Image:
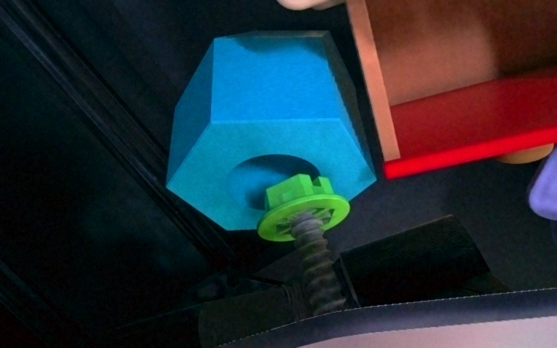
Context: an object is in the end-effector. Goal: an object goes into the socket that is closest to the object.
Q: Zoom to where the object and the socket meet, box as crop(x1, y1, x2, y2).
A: crop(220, 80, 460, 320)
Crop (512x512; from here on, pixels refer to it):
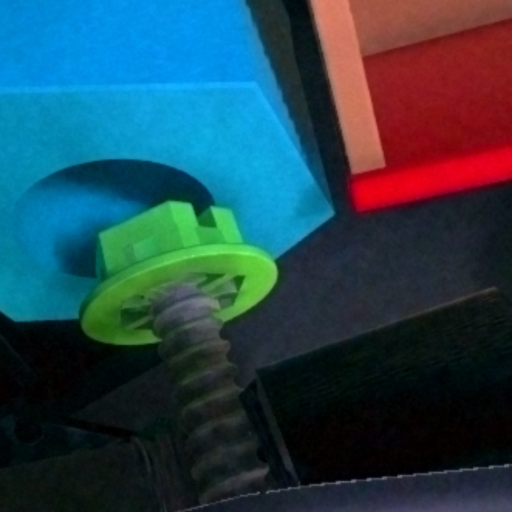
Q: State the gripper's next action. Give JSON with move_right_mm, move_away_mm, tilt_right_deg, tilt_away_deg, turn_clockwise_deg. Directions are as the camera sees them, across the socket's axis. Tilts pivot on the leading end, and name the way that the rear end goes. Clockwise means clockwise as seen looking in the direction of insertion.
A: {"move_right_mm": -8.1, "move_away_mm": 1.3, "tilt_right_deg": -10, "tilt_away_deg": -7, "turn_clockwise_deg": 0}
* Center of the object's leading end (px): x=160, y=237
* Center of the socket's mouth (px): x=113, y=224
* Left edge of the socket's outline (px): x=11, y=233
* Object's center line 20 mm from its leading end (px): x=192, y=342
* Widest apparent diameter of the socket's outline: 207 px
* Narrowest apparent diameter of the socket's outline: 118 px
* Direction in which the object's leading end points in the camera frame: [-0.24, -0.84, 0.48]
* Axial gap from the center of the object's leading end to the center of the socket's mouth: 4.7 mm
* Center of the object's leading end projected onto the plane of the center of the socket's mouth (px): x=158, y=216
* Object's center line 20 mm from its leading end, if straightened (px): x=171, y=339
